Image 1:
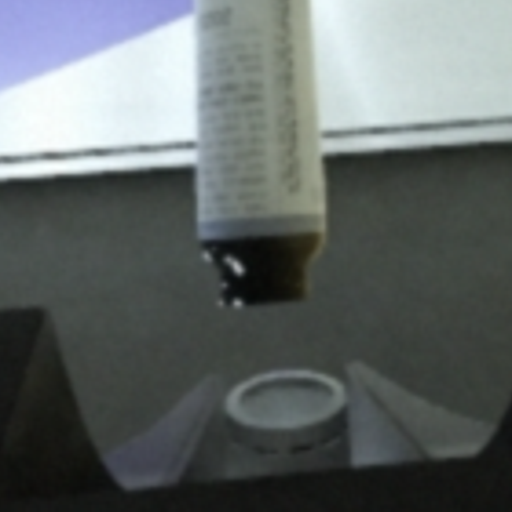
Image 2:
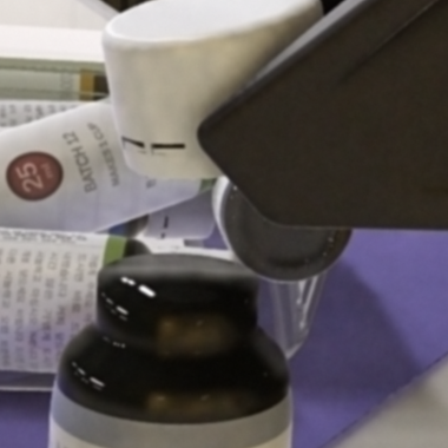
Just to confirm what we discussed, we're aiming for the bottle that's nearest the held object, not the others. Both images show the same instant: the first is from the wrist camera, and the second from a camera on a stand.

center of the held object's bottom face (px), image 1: (286, 397)
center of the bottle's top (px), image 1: (265, 300)
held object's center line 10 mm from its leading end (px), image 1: (289, 462)
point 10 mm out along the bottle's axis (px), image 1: (267, 363)
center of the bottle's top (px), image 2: (179, 277)
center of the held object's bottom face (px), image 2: (233, 142)
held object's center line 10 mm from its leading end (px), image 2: (215, 43)
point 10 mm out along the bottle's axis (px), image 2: (184, 179)
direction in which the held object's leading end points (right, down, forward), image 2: [0.15, 0.96, 0.25]
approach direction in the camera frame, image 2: [-0.07, 0.98, 0.19]
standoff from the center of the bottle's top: 14.6 mm
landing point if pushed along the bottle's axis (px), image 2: (225, 286)
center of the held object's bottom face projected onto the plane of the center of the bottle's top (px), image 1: (281, 300)

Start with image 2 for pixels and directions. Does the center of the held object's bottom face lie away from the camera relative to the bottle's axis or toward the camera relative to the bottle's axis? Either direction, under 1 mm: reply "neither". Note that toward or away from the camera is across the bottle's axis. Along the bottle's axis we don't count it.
toward

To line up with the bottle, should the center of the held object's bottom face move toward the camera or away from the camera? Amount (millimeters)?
away, 2.1 mm

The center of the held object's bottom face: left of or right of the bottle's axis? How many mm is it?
right, 4.6 mm

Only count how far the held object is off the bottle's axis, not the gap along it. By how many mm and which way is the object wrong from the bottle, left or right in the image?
4.6 mm right

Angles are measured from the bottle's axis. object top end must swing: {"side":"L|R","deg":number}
{"side":"R","deg":13.1}

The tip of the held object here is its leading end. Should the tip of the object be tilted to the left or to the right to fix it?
The tip should be tilted to the left.

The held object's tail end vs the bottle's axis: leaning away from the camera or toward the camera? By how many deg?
toward, 2.9 degrees

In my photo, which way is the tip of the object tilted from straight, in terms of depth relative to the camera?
Away from the camera
